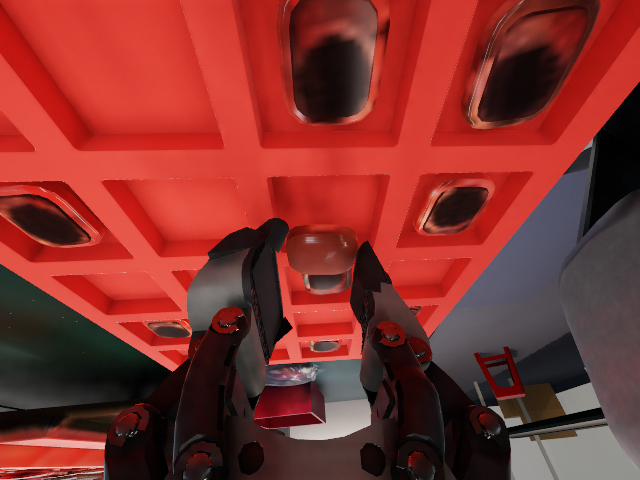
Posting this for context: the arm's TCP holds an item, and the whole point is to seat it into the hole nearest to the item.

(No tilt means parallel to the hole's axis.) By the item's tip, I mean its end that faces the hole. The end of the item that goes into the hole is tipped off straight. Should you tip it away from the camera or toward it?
away

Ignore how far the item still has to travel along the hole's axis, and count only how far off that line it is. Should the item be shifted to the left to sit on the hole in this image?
No

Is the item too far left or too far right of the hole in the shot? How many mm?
Left, 4.9 mm

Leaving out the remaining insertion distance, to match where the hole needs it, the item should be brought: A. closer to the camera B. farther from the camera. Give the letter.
A

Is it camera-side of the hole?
No.

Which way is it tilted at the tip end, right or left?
right

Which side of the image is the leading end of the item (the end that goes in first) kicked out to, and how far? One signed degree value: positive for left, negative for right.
-5°
